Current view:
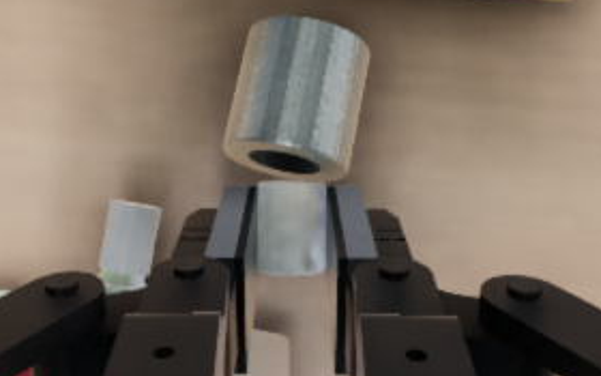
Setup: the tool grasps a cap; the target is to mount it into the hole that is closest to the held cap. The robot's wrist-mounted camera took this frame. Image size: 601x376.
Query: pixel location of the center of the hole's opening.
[284, 162]
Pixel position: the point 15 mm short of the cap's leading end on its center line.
[290, 253]
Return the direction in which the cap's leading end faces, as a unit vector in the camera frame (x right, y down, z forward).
[0.01, -1.00, 0.00]
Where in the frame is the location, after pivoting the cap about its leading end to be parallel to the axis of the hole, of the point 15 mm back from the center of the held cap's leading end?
[277, 251]
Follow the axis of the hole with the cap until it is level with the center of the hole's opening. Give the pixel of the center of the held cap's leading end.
[294, 166]
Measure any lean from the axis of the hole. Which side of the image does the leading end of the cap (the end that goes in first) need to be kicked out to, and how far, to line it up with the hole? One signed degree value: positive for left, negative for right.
-11°
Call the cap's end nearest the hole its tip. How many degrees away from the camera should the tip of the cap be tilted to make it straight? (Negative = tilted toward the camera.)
15°
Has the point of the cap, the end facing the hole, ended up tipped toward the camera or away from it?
Toward the camera
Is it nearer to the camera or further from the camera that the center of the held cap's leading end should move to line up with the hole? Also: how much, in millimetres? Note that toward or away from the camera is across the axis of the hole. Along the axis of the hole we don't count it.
Nearer, 1.6 mm
